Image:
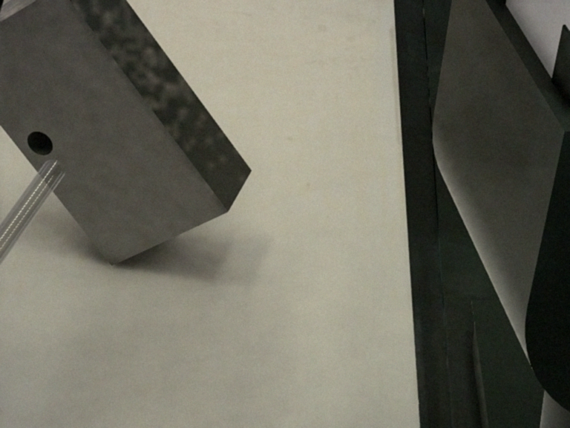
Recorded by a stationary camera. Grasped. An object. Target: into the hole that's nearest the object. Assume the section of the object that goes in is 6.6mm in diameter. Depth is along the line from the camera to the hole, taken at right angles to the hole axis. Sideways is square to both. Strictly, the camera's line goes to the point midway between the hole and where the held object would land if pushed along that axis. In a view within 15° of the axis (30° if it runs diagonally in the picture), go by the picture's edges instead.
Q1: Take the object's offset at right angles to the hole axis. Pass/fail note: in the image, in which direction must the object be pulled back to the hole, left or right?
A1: Left

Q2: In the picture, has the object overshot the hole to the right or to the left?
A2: It has overshot to the right.

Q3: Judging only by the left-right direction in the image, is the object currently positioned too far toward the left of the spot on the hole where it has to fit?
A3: No
